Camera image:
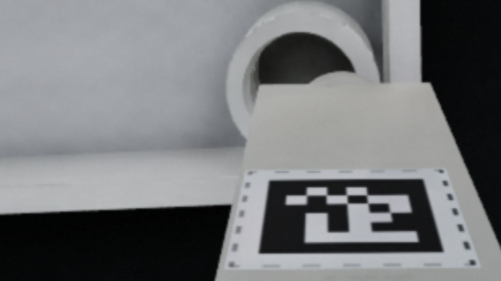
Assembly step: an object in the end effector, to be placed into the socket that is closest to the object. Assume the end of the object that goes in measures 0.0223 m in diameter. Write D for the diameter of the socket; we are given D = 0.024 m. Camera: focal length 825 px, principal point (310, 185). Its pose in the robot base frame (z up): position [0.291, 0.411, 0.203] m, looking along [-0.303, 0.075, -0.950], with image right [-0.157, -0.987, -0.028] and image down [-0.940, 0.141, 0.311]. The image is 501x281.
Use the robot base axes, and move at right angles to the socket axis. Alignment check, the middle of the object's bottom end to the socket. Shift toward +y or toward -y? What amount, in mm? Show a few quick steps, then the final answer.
Move to the right ≈ -8.6 mm, along [-0.16, -0.99, 0.00]
Move toward the bottom of the picture ≈ -5.1 mm, along [-0.99, 0.16, 0.00]
y: -8.6 × -0.99 + -5.1 × 0.16 = 7.7 mm
Answer: +y, 7.7 mm
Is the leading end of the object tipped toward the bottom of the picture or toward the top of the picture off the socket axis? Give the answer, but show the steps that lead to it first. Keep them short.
Leading end at (341, 116)
50 mm back along its center line: (349, 222)
If it were straight, that would be at (343, 192)
The difference has a component of 30.5 px toward the bottom of the picture
At about 6.13 px/mm, that's 30.5 / 6.13 = 5.0 mm
Its rear end leans asin(5.0 / 50) = 6° that way, so its leading end points toward the top of the picture
Answer: up
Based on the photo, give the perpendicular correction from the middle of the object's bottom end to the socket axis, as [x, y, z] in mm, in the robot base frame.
[6.4, 7.7, 0.0]
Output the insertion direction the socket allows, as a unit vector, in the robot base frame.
[0.00, 0.00, -1.00]
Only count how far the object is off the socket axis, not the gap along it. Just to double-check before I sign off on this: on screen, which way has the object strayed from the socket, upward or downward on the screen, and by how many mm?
Downward, 5.1 mm
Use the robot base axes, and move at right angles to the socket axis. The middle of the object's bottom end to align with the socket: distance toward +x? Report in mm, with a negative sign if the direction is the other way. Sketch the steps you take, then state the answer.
Move to the right ≈ -8.6 mm, along [-0.16, -0.99, 0.00]
Move toward the bottom of the picture ≈ -5.1 mm, along [-0.99, 0.16, 0.00]
x: -8.6 × -0.16 + -5.1 × -0.99 = 6.4 mm
Answer: 6.4
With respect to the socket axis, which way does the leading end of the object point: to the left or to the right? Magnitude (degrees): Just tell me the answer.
left, 1°
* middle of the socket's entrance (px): (300, 90)
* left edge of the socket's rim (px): (243, 89)
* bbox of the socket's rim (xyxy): [244, 32, 358, 144]
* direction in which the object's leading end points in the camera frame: [0.01, -0.40, 0.91]
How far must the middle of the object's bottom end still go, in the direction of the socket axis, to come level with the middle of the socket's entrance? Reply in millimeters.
Hard to tell from nearly end-on: about 0 to 13 mm. A side view would help.
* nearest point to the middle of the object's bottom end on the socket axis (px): (300, 92)
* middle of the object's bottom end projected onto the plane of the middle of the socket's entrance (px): (341, 114)
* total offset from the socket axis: 10.0 mm
